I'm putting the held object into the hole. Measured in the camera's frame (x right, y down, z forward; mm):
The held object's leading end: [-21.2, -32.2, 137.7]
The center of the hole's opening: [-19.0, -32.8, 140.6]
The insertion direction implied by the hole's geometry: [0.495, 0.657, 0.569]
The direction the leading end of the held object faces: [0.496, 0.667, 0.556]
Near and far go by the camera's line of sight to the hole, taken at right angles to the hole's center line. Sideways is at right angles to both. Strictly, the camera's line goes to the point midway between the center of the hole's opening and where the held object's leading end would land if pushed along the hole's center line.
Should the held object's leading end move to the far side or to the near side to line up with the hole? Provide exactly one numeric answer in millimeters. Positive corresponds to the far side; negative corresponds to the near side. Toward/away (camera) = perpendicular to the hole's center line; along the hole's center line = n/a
1.9
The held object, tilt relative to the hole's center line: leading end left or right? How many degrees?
0°
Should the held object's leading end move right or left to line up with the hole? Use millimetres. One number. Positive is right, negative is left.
2.1
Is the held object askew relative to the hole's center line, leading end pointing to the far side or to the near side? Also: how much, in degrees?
1° to the near side
